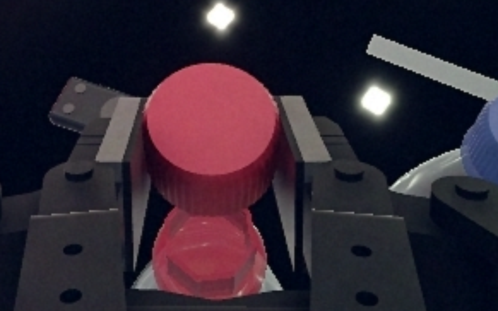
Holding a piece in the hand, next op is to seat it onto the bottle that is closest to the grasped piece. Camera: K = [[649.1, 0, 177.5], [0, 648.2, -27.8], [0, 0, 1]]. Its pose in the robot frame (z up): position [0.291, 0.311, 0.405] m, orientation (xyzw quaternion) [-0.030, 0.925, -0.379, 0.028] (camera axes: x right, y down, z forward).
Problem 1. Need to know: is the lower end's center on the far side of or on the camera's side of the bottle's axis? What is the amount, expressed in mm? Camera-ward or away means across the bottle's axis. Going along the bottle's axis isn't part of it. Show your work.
Lower end at [211, 152], bottle at [209, 233]
Gap along the axis ≈ 33.9 mm
Pushed straight on, it lands at [210, 216]
Its miss has a component of 17.0 px away from the camera
Scale that way ≈ 3.72 px/mm
Offset = 17.0 / 3.72 = 4.6 mm
So: 4.6 mm to the far side
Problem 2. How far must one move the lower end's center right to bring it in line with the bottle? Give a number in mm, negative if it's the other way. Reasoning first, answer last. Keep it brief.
Lower end at [211, 152], bottle at [209, 233]
Gap along the axis ≈ 33.9 mm
Pushed straight on, it lands at [210, 216]
Its miss has a component of 0.6 px right
Scale that way ≈ 3.79 px/mm
Offset = 0.6 / 3.79 = 0.2 mm
So: -0.2
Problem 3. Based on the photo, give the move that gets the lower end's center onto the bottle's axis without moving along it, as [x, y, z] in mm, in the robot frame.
[0.0, 4.6, 0.0]
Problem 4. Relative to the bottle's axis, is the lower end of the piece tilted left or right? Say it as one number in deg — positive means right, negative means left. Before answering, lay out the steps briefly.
Lower end at [211, 152]
10 mm back along its center line: [210, 129]
If it were straight, that would be at [211, 129]
The difference has a component of 0.6 px left
At about 4.58 px/mm, that's 0.6 / 4.58 = 0.1 mm
Its tail end leans asin(0.1 / 10) = 1° that way, so its lower end points right
So: 1
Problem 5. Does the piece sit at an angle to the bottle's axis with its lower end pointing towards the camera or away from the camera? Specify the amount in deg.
1° away
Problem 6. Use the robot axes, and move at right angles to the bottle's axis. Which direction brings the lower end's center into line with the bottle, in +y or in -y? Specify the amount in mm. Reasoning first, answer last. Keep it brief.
Move right ≈ -0.2 mm, along [-1.00, -0.03, 0.00]
Move away from the camera ≈ -4.6 mm, along [0.03, -1.00, 0.00]
y: -0.2 × -0.03 + -4.6 × -1.0 = 4.6 mm
So: 4.6 mm +y
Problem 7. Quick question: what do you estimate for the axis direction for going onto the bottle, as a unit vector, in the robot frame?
[0.00, 0.00, -1.00]
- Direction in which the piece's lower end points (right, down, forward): [0.04, 0.69, 0.72]
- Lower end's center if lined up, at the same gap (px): [210, 170]
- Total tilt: 1°
